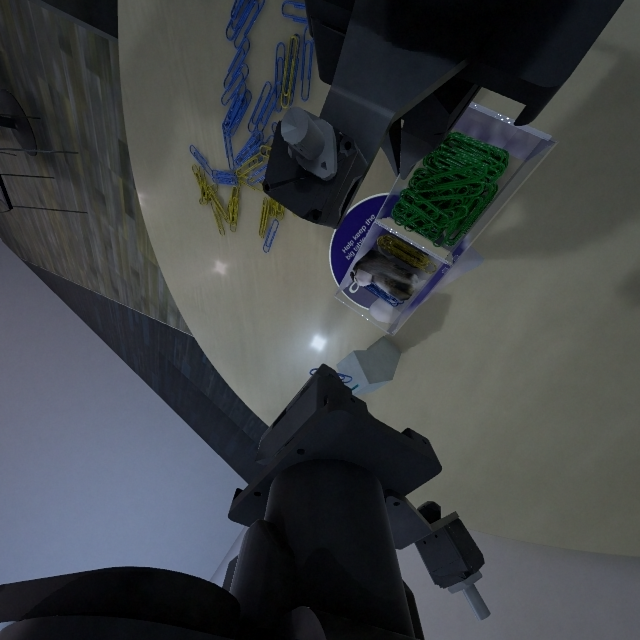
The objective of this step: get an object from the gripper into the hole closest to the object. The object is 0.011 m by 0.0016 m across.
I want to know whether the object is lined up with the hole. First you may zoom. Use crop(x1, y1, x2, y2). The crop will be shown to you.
crop(300, 330, 400, 430)
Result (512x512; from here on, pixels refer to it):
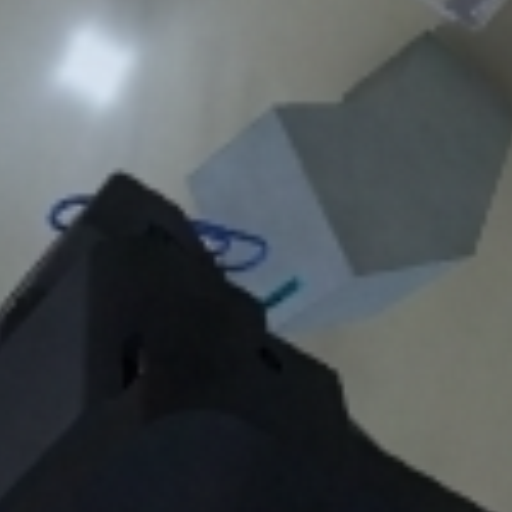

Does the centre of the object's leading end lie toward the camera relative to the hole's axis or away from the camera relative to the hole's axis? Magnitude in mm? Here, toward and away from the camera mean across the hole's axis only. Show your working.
Leading end at (261, 260), hole at (280, 294)
Gap along the axis ≈ 8.7 mm
Pushed straight in, it lands at (291, 255)
Its miss has a component of 18.1 px toward the camera
Scale that way ≈ 3.72 px/mm
Offset = 18.1 / 3.72 = 4.9 mm
=> 4.9 mm toward

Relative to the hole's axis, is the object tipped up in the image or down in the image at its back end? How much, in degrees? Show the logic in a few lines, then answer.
Leading end at (261, 260)
50 mm back along its center line: (57, 206)
If it were straight, that would be at (56, 290)
The difference has a component of 82.1 px up in the image
At about 6.12 px/mm, that's 82.1 / 6.12 = 13.4 mm
Its back end leans asin(13.4 / 50) = 16° that way, so its leading end points down in the image
=> 16° up

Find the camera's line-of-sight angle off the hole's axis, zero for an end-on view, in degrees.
43

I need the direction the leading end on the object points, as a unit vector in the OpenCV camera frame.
[0.77, 0.33, 0.55]

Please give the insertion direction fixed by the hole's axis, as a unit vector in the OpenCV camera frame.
[0.77, 0.07, 0.63]

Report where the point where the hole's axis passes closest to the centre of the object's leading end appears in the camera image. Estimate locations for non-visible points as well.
(250, 300)
